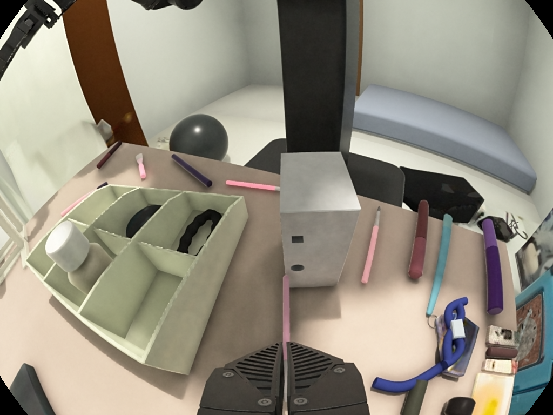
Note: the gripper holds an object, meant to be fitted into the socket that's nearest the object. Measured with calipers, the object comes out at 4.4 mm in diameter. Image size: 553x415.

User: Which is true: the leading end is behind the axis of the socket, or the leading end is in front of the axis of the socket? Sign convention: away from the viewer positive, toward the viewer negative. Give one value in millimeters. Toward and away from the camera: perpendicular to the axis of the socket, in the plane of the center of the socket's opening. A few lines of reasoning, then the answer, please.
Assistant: Leading end at [286, 276], socket at [297, 268]
Gap along the axis ≈ 2.4 mm
Pushed straight in, it lands at [286, 273]
Its miss has a component of 5.2 px away from the viewer
Scale that way ≈ 0.64 px/mm
Offset = 5.2 / 0.64 = 8.1 mm
=> 8.1

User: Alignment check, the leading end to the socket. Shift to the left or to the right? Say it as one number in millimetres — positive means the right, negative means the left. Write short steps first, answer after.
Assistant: Leading end at [286, 276], socket at [297, 268]
Gap along the axis ≈ 2.4 mm
Pushed straight in, it lands at [286, 273]
Its miss has a component of 11.4 px to the left
Scale that way ≈ 1.36 px/mm
Offset = 11.4 / 1.36 = 8.4 mm
=> 8.4

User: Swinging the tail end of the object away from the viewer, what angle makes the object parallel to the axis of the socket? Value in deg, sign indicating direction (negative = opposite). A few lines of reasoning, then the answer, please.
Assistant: If it were straight, the object would be seen about 63° from end-on
It's seen about 64° from end-on
Its tail end leans 64 - 63 = 1° away from the viewer, so its leading end points toward the viewer
=> -1
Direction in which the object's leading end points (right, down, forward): [0.02, -0.72, 0.70]
